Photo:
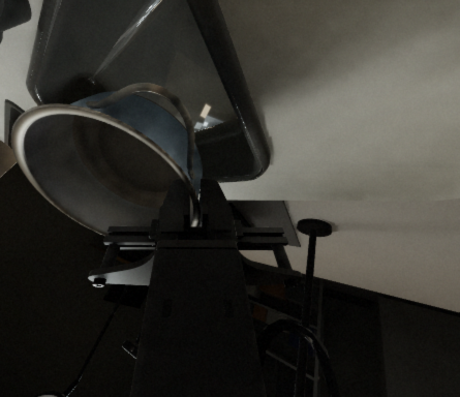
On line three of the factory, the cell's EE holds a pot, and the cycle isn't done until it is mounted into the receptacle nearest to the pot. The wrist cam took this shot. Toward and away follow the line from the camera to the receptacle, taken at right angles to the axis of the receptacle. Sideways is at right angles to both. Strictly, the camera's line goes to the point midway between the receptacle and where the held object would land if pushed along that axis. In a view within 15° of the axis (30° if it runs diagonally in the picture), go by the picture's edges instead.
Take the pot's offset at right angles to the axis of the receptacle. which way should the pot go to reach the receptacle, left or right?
left

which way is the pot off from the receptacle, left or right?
right

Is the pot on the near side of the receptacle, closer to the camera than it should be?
Yes

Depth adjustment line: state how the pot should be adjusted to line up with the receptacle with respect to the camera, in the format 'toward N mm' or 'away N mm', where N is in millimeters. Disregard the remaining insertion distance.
away 26.0 mm

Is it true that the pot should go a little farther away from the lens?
Yes

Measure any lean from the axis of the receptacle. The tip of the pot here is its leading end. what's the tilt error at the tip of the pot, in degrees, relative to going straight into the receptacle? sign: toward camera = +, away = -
-19°
